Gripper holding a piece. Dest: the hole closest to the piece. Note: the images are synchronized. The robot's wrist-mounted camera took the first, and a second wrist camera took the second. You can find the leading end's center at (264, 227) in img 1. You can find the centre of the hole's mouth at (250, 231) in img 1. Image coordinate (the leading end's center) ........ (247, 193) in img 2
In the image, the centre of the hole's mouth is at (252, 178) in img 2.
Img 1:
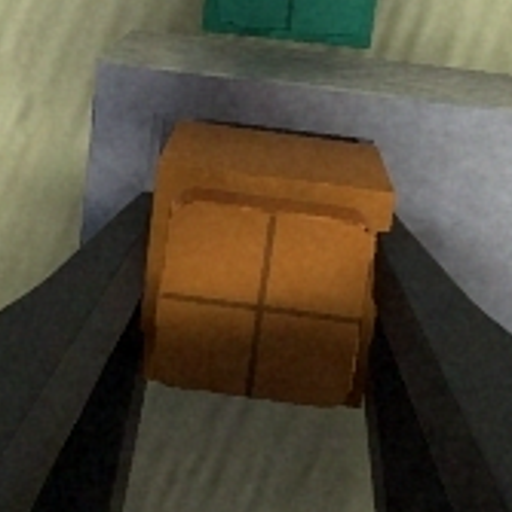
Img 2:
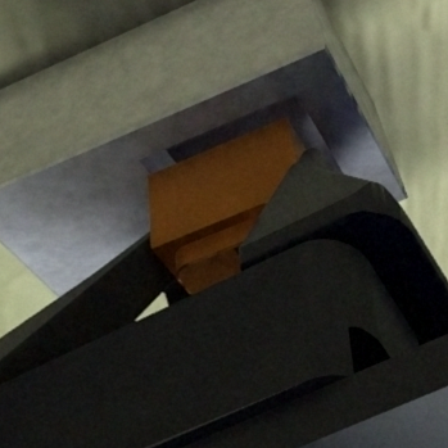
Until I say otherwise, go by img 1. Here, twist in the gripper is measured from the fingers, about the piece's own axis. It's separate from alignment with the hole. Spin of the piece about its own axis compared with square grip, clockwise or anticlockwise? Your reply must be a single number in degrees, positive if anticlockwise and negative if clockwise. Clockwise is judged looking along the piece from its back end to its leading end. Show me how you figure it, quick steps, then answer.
Across its leading end, its midline runs from (166, 214) to (362, 240)
Square in the fingers, that would run from (165, 222) to (363, 231)
So it's rolled about 5° clockwise
Answer: -5

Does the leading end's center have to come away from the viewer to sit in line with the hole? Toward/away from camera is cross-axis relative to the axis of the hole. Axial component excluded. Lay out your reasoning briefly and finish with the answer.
Img 1: leading end at (264, 227), hole at (250, 231)
Img 2: leading end at (247, 193), hole at (252, 178)
Let g be the gap along the axis, d the offset away from img 1's camera, and s the offset to the right in img 1
s ≈ 2.2 mm
In img 1 it looks -0.8 mm out along the axis: 0.4 g + 0.92 d - 0.02 s = -0.8
In img 2 it looks 2.8 mm out along the axis: 0.75 g - 0.62 d + 0.25 s = 2.8
Solving: g = 1.7 mm, d = -1.6 mm
Answer: yes

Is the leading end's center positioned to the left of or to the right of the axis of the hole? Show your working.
Leading end at (264, 227), hole at (250, 231)
Gap along the axis ≈ 1.7 mm
Pushed straight in, it lands at (264, 222)
Its miss has a component of 13.6 px to the right
Scale that way ≈ 6.16 px/mm
Offset = 13.6 / 6.16 = 2.2 mm
Answer: right
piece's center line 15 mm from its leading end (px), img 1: (262, 273)
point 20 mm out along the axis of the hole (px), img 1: (246, 292)
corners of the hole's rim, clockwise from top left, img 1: (153, 112), (374, 139), (343, 345), (131, 319)
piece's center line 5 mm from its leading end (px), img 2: (250, 210)
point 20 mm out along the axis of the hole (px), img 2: (265, 255)
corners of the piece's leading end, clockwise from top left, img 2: (146, 175), (286, 116), (341, 209), (213, 260)
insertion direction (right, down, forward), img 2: [-0.11, -0.60, 0.79]
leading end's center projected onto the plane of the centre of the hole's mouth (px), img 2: (246, 187)

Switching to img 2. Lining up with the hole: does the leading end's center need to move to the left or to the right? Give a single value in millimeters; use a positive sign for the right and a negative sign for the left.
1.5

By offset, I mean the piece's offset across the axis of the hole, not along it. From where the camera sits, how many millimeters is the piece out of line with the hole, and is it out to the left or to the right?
1.5 mm, to the left
